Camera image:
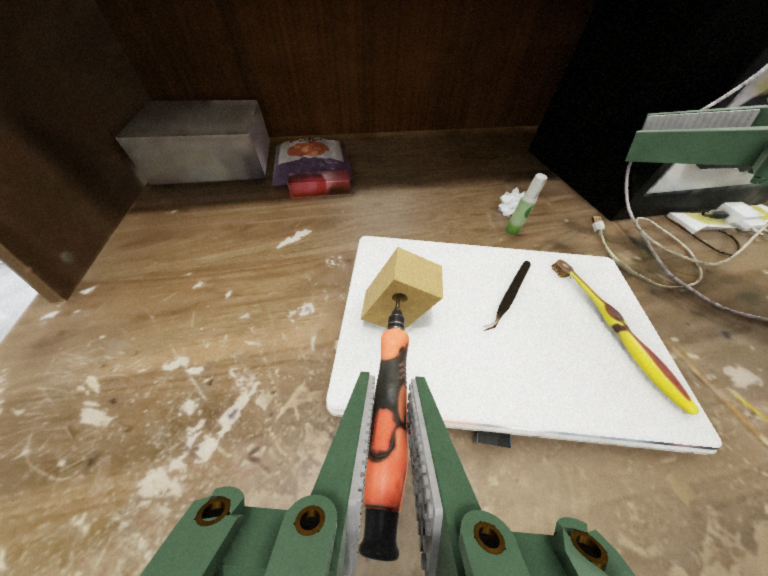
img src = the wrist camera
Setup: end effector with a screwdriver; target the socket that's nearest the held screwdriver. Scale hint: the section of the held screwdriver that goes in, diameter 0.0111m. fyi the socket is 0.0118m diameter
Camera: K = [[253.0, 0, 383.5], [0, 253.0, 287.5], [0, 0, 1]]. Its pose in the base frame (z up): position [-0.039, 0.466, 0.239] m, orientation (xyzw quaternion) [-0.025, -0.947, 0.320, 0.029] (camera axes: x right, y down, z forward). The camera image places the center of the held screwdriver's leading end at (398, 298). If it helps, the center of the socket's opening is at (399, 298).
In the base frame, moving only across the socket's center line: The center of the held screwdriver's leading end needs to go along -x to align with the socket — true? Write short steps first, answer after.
Move right ≈ 1.1 mm, along [-0.98, 0.18, 0.03]
Move farther from the camera ≈ 4.3 mm, along [-0.03, 0.01, -1.00]
x: 1.1 × -0.98 + 4.3 × -0.03 = -1.2 mm
So: yes

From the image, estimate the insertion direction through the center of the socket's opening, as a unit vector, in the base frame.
[-0.18, -0.98, 0.00]

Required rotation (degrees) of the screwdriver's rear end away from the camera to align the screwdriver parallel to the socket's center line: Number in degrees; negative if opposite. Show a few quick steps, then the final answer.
If it were straight, the screwdriver would be seen about 54° from end-on
It's seen about 50° from end-on
Its rear end leans 54 - 50 = 4° closer to the camera, so its leading end points farther from the camera
So: 4

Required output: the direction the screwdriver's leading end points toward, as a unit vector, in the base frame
[-0.17, -0.98, -0.08]

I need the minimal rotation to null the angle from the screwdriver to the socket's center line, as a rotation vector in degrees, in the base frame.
[-5, 1, -1]

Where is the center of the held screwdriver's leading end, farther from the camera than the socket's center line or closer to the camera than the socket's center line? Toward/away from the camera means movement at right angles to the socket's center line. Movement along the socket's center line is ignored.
closer

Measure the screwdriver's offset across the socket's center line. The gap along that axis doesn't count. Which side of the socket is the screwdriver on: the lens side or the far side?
the lens side

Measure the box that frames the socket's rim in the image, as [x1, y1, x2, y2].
[391, 293, 407, 302]

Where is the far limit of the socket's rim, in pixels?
(399, 302)

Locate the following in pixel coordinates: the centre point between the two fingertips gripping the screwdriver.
(390, 399)

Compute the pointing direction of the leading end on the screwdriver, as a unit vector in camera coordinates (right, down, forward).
[0.10, -0.74, 0.67]

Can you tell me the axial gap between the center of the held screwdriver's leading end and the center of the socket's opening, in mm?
3.4

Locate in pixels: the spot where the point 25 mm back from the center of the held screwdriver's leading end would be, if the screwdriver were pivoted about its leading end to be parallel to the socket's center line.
(395, 328)

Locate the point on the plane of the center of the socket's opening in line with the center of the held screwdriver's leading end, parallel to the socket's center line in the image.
(398, 294)
